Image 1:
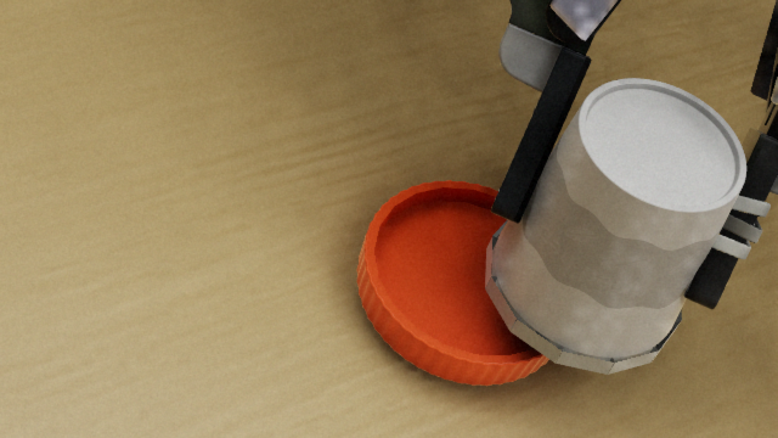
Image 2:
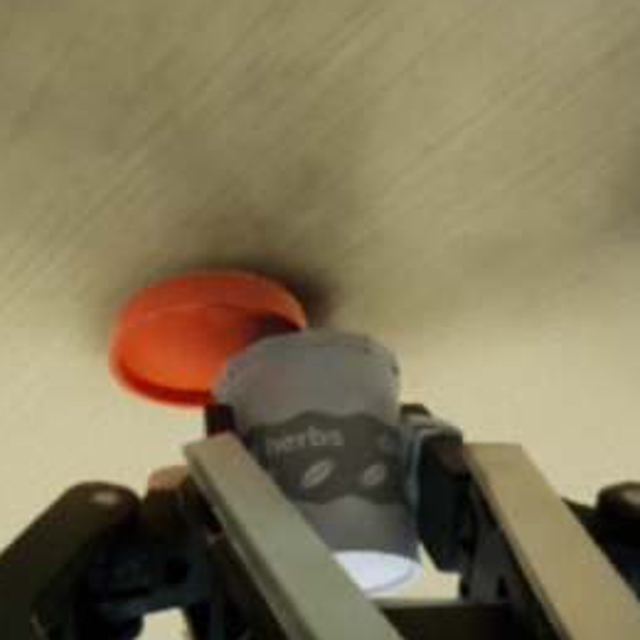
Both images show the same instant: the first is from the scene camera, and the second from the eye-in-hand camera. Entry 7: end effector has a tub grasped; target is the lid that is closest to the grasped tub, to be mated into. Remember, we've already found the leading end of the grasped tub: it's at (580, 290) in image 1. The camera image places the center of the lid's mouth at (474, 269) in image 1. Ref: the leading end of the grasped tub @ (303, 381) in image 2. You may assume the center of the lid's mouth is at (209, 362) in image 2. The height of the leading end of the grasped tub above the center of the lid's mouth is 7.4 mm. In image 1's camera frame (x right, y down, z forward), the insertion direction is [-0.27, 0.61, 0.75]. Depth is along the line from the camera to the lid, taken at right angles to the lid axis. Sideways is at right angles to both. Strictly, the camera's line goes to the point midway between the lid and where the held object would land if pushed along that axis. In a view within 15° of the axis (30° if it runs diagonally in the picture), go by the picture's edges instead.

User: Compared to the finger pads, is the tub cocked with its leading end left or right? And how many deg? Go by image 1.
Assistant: Left, 1 degree
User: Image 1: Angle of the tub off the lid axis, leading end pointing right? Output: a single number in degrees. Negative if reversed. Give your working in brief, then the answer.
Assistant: Leading end at (580, 290)
30 mm back along its center line: (628, 203)
If it were straight, that would be at (630, 207)
The difference has a component of 2.6 px left
At about 4.78 px/mm, that's 2.6 / 4.78 = 0.5 mm
Its back end leans asin(0.5 / 30) = 1° that way, so its leading end points right
So: 1
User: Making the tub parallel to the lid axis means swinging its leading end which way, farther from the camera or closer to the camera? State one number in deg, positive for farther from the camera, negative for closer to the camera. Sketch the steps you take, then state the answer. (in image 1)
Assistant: If it were straight, the tub would be seen about 43° from end-on
It's seen about 44° from end-on
Its back end leans 44 - 43 = 1° farther from the camera, so its leading end points closer to the camera
So: 1
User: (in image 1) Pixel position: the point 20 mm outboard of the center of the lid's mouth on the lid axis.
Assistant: (502, 214)
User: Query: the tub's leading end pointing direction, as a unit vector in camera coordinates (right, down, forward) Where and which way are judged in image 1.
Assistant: [-0.26, 0.63, 0.73]
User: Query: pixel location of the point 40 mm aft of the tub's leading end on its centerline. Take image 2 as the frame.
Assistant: (326, 537)
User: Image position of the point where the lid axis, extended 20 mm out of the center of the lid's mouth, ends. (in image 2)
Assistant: (214, 432)
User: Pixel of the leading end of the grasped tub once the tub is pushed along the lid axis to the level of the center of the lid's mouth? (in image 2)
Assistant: (299, 356)
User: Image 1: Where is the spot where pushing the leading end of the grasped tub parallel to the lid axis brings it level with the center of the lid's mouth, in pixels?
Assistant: (568, 308)
